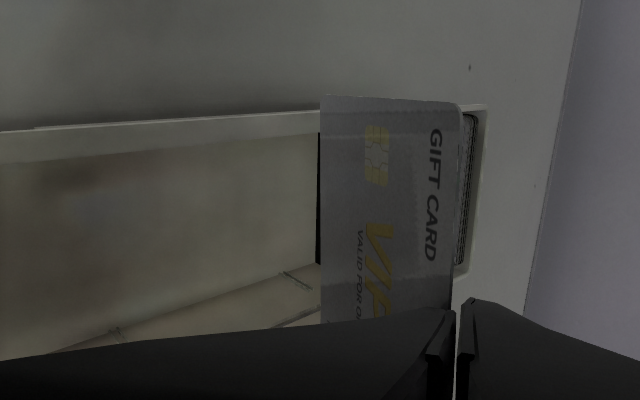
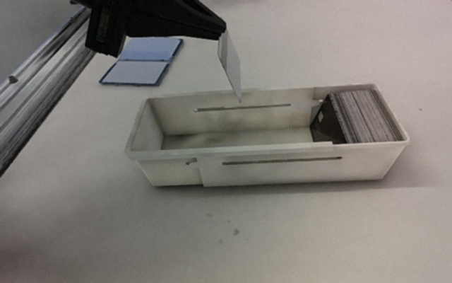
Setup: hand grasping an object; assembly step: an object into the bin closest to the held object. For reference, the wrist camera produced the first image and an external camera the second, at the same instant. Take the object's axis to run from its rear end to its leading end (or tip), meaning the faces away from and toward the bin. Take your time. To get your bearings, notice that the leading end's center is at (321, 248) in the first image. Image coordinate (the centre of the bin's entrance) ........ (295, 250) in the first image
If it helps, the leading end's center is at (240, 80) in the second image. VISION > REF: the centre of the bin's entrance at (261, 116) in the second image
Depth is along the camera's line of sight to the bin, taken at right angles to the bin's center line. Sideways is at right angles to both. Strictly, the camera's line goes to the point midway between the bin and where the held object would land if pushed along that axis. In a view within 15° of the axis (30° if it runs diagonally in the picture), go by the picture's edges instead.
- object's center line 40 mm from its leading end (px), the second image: (225, 45)
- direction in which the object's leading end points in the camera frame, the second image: [0.38, 0.69, 0.62]
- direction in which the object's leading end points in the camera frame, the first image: [-0.43, -0.22, 0.87]
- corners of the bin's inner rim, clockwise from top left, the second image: (148, 97), (375, 83), (409, 140), (129, 154)
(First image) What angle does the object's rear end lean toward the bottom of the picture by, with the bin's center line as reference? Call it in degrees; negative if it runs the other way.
7
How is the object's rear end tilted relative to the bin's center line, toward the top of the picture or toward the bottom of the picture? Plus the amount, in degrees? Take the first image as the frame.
down, 7°
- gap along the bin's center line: 3.51 cm
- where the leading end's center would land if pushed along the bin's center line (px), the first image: (249, 218)
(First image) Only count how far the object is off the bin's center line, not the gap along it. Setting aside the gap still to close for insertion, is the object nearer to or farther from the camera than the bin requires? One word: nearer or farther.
nearer
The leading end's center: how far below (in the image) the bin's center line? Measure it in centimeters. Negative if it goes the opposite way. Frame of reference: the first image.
-0.40
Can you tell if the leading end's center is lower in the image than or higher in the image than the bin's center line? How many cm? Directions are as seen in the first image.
higher, 0.40 cm
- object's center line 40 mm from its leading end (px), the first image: (403, 305)
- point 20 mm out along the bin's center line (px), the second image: (261, 101)
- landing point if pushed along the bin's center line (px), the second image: (242, 107)
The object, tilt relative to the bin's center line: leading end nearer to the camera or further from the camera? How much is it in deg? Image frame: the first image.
further, 16°
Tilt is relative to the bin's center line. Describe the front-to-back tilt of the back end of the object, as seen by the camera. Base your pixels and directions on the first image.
Leaning toward the camera
